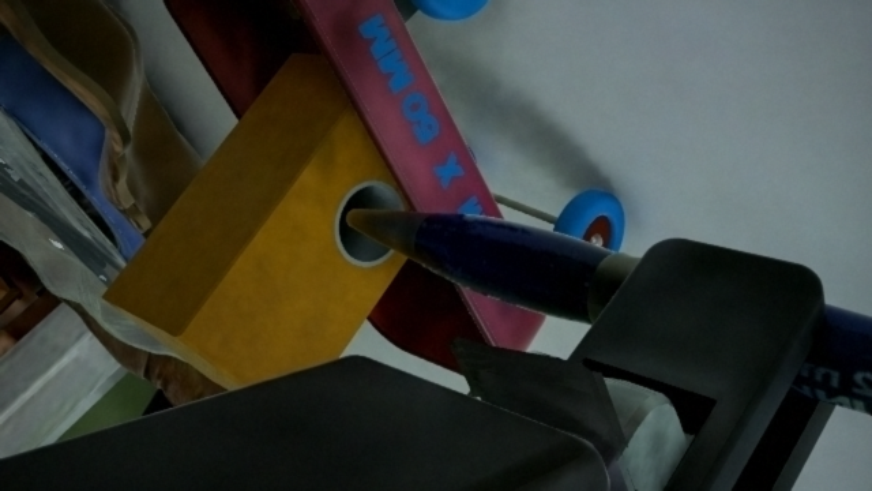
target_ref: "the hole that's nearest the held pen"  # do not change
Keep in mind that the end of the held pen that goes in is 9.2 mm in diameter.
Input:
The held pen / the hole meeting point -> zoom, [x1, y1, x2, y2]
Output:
[180, 40, 520, 380]
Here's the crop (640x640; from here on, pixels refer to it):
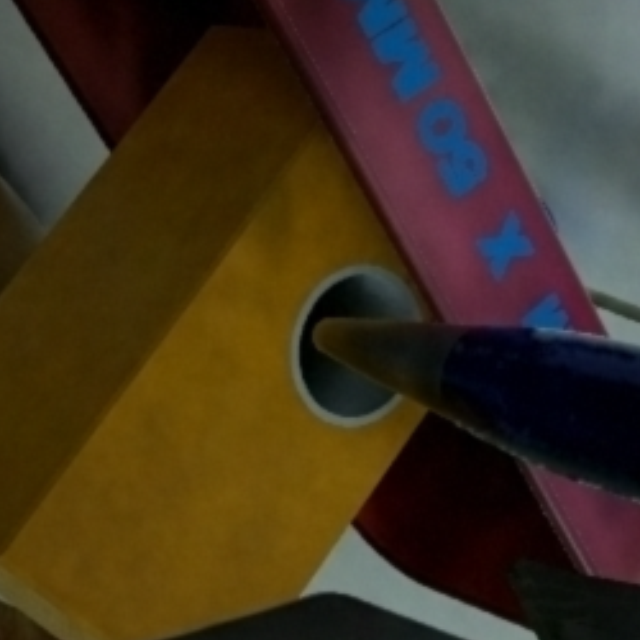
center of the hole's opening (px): x=358, y=346
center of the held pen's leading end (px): x=321, y=333
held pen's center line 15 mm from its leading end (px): x=443, y=367
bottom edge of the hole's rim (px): x=339, y=416
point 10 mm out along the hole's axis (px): x=425, y=364
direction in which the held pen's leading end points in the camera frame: [-0.73, -0.21, 0.65]
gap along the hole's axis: 6 mm
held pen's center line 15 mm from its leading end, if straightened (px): x=427, y=361
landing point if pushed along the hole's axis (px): x=283, y=323
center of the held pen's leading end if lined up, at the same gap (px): x=397, y=356
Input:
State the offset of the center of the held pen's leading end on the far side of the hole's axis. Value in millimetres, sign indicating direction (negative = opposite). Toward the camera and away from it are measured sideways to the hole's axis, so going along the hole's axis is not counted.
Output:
-9
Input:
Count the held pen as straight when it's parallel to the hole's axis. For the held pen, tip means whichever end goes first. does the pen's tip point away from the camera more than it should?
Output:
no
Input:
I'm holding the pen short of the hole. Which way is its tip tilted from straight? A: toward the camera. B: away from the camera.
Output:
A
